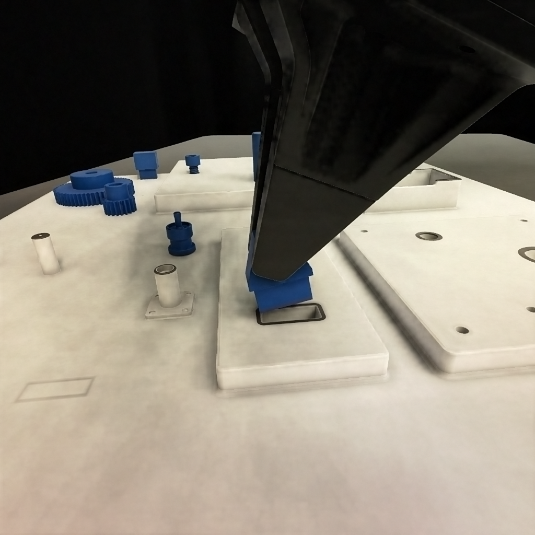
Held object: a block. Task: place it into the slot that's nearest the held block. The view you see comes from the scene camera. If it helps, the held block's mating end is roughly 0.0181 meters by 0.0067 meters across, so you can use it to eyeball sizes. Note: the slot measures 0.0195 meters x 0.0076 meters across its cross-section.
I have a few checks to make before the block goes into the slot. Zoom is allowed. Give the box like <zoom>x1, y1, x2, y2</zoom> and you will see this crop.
<zoom>220, 210, 360, 350</zoom>
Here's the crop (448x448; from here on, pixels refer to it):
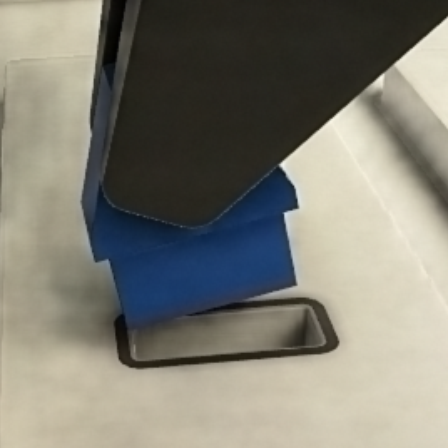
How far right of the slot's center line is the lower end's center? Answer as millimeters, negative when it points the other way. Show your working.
Lower end at (206, 292), slot at (224, 331)
Gap along the axis ≈ 4.5 mm
Pushed straight in, it lands at (207, 328)
Its miss has a component of 17.2 px left
Scale that way ≈ 9.39 px/mm
Offset = 17.2 / 9.39 = 1.8 mm
=> -1.8
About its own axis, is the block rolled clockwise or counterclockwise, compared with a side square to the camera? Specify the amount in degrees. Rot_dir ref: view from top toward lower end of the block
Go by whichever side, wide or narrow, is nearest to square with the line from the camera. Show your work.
Across its lower end, its midline runs from (123, 314) to (289, 270)
Square to the camera, that would run from (123, 311) to (290, 273)
So it's rolled about 4° counterclockwise
=> counterclockwise, 4 degrees
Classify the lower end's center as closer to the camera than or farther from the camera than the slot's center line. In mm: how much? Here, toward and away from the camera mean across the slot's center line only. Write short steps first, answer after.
Lower end at (206, 292), slot at (224, 331)
Gap along the axis ≈ 4.5 mm
Pushed straight in, it lands at (207, 328)
Its miss has a component of 3.2 px farther from the camera
Scale that way ≈ 5.14 px/mm
Offset = 3.2 / 5.14 = 0.6 mm
=> farther, 0.6 mm
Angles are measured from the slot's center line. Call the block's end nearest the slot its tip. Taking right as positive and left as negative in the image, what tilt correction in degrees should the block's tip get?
-11°
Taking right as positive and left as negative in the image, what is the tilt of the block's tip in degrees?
11°
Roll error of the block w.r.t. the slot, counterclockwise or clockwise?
counterclockwise
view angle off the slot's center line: 57 degrees
